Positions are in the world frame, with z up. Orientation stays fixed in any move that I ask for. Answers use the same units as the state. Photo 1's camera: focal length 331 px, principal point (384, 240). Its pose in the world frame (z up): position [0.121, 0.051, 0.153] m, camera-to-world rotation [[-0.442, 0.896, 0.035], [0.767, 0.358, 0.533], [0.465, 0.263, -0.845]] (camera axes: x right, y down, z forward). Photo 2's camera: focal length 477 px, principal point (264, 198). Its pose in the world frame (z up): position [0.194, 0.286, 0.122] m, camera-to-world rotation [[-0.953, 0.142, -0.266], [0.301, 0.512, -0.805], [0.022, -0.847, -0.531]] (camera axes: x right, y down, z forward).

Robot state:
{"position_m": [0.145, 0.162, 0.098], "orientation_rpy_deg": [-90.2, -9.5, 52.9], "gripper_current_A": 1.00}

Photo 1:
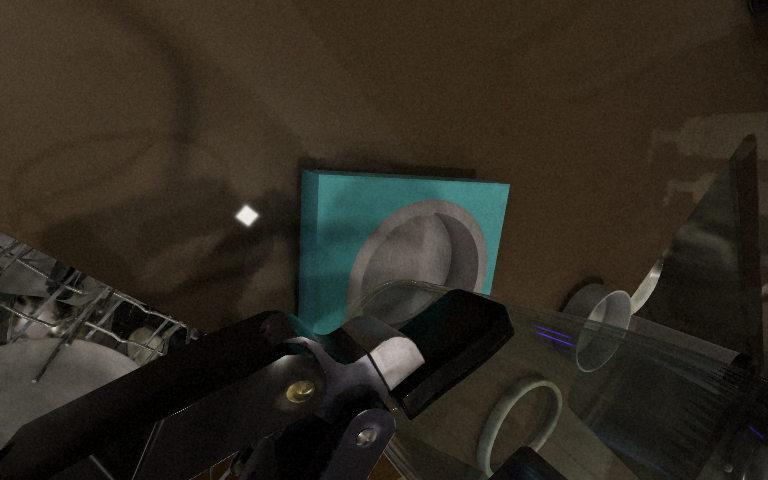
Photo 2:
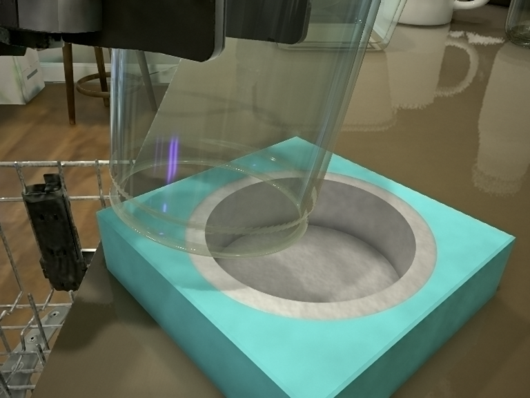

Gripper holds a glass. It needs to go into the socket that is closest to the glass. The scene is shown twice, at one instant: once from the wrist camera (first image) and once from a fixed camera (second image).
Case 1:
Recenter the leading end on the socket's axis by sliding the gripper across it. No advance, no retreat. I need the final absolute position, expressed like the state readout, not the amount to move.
[0.113, 0.170, 0.098]
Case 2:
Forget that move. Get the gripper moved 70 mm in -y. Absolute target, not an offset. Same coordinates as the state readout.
[0.145, 0.092, 0.098]
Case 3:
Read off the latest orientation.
[-90.2, -9.5, 52.9]
